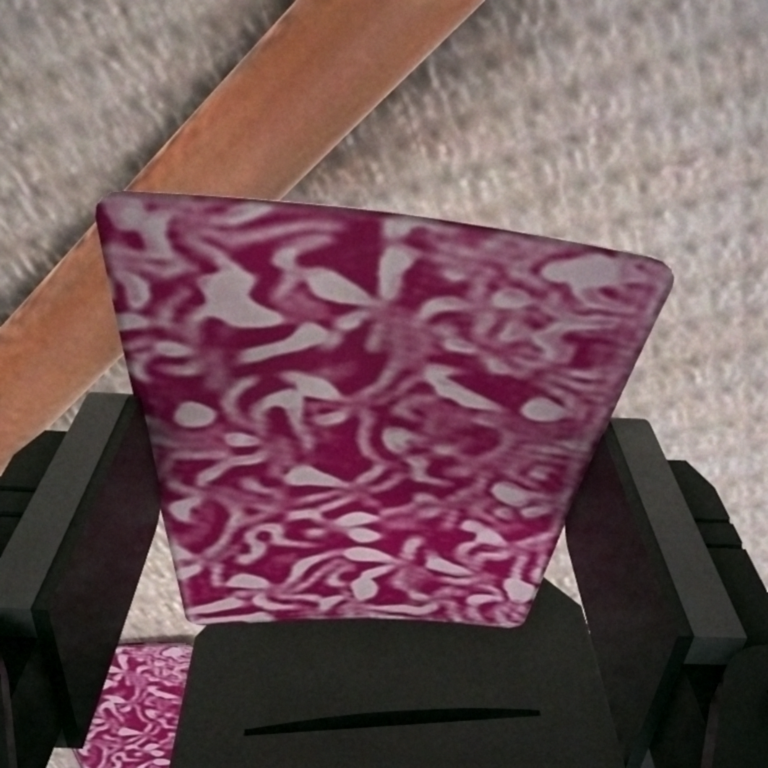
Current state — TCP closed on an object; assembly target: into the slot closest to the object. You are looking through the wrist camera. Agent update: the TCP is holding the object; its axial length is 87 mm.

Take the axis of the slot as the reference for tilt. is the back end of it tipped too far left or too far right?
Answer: right

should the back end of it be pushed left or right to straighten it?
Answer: left

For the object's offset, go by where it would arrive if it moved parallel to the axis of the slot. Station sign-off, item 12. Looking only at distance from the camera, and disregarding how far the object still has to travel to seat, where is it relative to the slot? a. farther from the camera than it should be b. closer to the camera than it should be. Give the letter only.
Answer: b

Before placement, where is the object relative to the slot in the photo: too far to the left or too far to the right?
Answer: It's too far to the left.

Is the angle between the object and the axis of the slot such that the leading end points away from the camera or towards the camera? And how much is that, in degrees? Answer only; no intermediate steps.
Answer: Away, 15°

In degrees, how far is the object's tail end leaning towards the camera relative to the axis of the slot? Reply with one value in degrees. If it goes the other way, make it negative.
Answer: +15

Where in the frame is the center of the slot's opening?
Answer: (391, 718)

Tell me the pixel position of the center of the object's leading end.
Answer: (358, 623)

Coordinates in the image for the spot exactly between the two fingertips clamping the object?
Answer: (367, 469)

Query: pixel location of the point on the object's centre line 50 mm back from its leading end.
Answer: (368, 445)

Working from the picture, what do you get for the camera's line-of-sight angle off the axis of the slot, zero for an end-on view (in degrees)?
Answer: 35°

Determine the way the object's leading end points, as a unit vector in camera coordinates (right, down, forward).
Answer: [-0.05, 0.68, 0.73]

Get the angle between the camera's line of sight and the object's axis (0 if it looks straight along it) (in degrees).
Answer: 27°

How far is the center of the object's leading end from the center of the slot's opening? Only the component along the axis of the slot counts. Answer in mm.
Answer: 32 mm
